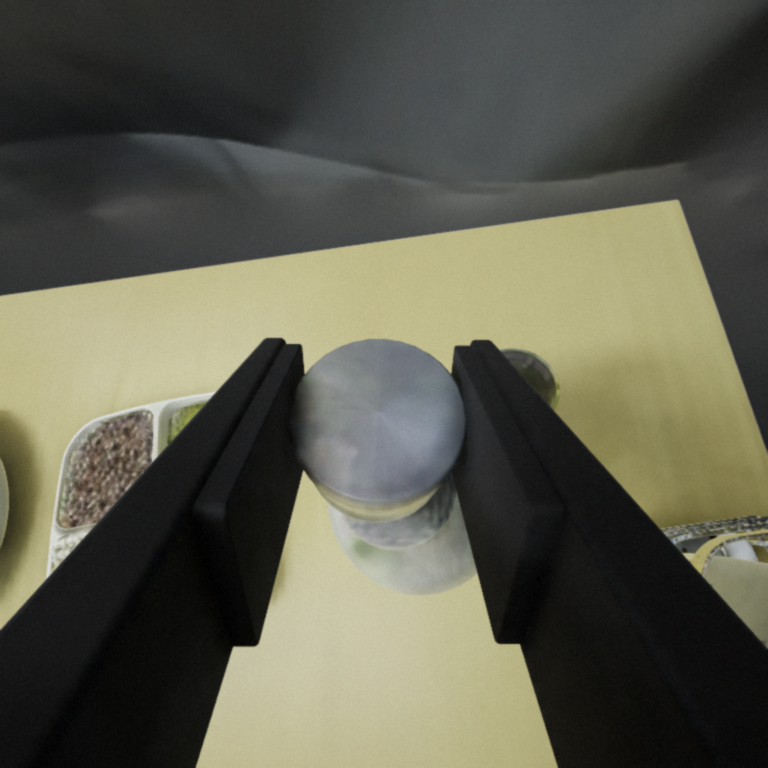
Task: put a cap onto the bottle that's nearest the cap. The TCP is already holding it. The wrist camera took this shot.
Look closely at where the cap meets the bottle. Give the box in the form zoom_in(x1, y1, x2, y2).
zoom_in(240, 310, 550, 620)
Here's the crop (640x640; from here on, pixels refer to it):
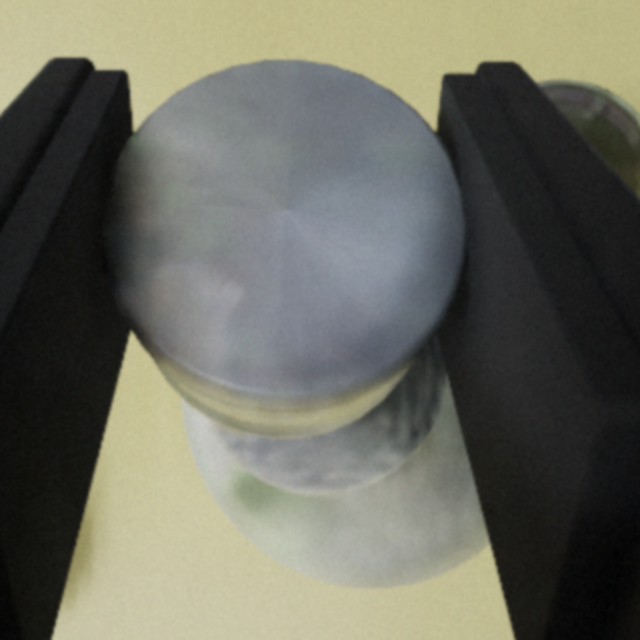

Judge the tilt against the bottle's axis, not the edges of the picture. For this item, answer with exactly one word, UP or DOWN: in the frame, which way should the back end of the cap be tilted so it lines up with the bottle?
DOWN

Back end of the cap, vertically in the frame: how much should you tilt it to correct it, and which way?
7°, down

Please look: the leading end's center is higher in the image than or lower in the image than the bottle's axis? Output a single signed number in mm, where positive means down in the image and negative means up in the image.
-6.2

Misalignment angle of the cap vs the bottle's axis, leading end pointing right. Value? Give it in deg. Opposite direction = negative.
-10

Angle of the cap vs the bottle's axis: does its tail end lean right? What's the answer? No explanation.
Yes

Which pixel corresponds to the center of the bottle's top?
(317, 357)

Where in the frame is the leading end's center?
(283, 290)

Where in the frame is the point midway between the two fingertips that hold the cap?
(284, 177)

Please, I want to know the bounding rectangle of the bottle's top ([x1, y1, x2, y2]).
[193, 232, 445, 495]

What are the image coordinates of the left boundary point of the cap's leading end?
(141, 286)

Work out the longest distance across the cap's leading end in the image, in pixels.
284

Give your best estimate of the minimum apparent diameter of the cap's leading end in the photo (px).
276

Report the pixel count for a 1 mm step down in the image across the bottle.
9.7

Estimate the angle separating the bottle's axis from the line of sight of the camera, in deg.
9

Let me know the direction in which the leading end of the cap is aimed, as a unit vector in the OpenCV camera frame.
[-0.02, 0.43, 0.90]

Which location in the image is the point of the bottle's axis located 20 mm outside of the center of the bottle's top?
(284, 339)

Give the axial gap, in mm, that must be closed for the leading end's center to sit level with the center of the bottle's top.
Hard to tell when looking along the axis: about 1 to 12 mm. A look from the side would help.

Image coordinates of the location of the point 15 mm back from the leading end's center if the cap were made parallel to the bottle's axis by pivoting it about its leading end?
(253, 263)

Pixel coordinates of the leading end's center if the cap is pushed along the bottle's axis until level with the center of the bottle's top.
(293, 298)

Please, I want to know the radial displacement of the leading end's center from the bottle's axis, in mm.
6.7
